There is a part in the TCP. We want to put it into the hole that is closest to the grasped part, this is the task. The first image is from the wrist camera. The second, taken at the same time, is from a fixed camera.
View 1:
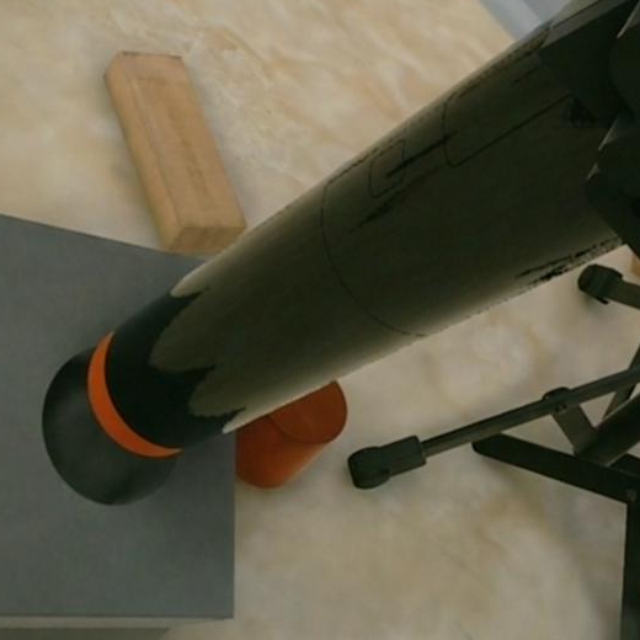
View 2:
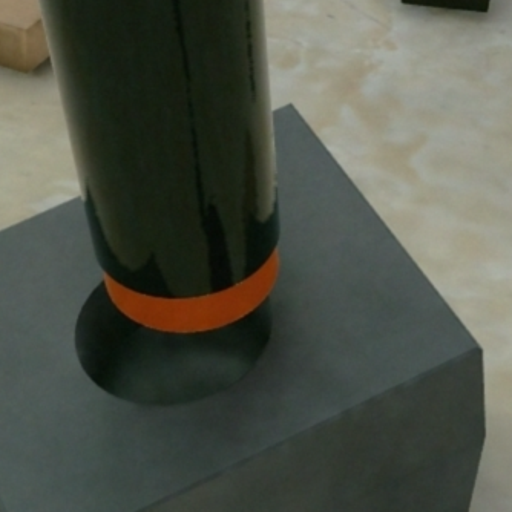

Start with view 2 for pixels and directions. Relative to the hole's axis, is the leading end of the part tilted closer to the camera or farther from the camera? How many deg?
4 degrees closer
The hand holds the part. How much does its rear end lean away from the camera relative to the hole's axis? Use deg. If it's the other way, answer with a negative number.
4
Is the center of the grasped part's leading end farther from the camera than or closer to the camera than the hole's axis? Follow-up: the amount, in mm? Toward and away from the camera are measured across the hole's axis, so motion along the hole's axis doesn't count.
0 mm
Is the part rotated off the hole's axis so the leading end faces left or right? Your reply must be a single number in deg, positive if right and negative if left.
-4
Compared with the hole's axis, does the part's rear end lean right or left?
Right
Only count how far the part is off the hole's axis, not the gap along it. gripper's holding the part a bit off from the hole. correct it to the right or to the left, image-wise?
to the left
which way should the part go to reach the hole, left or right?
left
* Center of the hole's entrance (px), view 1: (115, 423)
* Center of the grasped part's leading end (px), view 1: (148, 390)
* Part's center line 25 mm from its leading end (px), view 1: (206, 355)
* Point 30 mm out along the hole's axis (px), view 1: (188, 398)
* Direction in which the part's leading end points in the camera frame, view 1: [-0.64, 0.41, 0.65]
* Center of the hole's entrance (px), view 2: (173, 324)
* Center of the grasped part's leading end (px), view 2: (192, 273)
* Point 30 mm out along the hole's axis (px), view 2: (143, 214)
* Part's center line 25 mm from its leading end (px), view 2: (176, 166)
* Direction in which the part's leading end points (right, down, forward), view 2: [0.07, 0.68, 0.73]
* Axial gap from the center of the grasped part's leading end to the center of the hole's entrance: 12 mm
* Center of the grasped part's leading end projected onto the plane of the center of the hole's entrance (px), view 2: (202, 315)
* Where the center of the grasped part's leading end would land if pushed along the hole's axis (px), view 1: (120, 400)
